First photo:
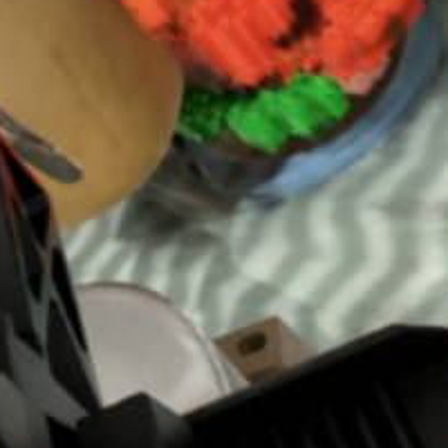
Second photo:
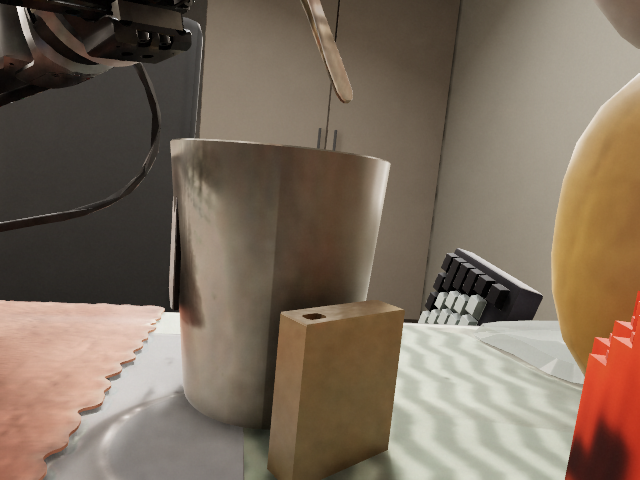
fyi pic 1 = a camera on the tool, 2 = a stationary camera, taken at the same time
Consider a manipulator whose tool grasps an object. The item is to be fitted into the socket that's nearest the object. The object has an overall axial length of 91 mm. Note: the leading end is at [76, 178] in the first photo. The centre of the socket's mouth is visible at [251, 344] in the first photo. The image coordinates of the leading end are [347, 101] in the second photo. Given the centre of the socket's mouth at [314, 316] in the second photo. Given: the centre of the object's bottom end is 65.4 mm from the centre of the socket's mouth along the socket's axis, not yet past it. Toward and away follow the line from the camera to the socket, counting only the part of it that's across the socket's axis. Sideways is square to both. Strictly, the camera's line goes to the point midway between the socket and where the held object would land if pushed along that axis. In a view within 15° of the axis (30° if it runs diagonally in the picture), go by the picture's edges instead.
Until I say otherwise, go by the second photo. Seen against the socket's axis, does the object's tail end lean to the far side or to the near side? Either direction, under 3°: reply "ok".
Far side

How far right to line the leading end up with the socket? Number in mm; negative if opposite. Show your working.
Leading end at [347, 101], socket at [314, 316]
Gap along the axis ≈ 65.4 mm
Pushed straight in, it lands at [325, 318]
Its miss has a component of 11.7 px right
Scale that way ≈ 3.21 px/mm
Offset = 11.7 / 3.21 = 3.6 mm
=> -3.6

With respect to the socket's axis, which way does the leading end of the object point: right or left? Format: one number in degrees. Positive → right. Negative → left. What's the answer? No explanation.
+25
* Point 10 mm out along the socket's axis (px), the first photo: [229, 322]
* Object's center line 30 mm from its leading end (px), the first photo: [9, 133]
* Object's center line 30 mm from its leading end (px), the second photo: [313, 10]
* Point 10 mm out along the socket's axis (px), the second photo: [317, 285]
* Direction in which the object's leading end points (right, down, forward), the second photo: [0.33, 0.94, -0.11]
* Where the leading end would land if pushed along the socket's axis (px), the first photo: [242, 336]

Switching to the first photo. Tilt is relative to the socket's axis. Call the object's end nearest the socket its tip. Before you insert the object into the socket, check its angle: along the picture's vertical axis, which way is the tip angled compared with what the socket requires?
Up

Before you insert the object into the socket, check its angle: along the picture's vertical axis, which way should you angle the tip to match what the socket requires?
Down
